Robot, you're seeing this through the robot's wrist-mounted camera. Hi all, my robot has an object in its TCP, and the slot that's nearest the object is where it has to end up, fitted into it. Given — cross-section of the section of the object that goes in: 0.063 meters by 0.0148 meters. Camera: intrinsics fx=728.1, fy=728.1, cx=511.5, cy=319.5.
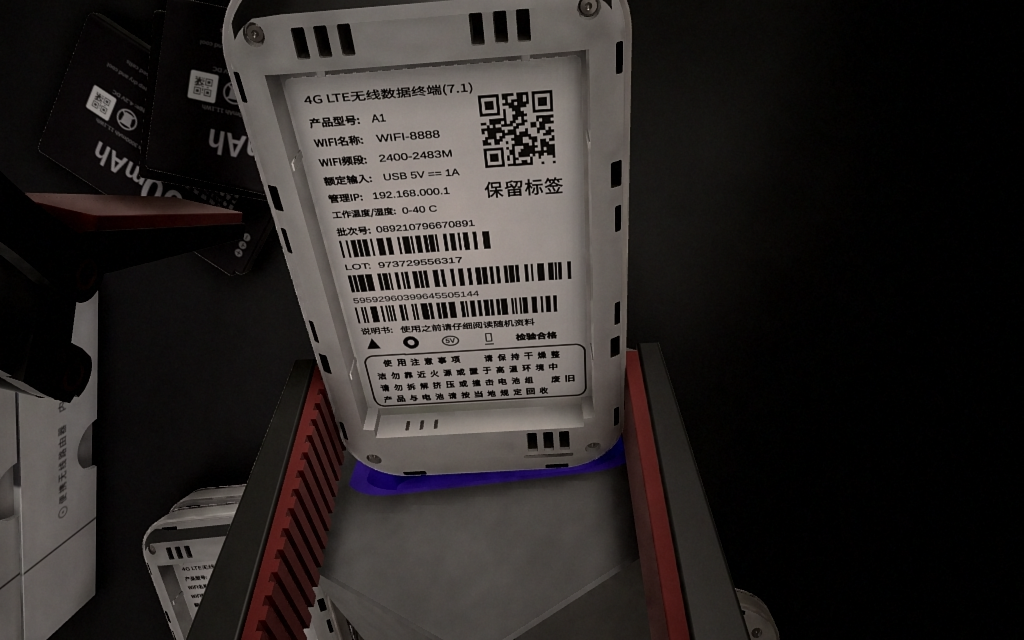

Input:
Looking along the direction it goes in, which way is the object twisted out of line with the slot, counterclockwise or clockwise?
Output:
It's twisted 3° counterclockwise out of line.

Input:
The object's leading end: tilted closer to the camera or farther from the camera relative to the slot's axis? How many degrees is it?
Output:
1° closer

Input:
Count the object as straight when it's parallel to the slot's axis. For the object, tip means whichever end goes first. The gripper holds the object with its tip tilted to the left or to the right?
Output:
The tip is tilted to the left.

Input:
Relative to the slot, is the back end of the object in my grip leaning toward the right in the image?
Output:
Yes

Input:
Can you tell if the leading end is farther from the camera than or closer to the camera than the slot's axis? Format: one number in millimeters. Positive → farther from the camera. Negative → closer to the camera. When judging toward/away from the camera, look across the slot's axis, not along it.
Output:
-4.9

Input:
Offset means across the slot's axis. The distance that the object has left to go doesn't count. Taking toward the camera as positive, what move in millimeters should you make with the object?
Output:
-4.9 mm
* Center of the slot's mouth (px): (491, 452)
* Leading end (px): (488, 459)
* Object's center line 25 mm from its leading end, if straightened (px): (457, 387)
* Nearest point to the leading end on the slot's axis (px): (487, 442)
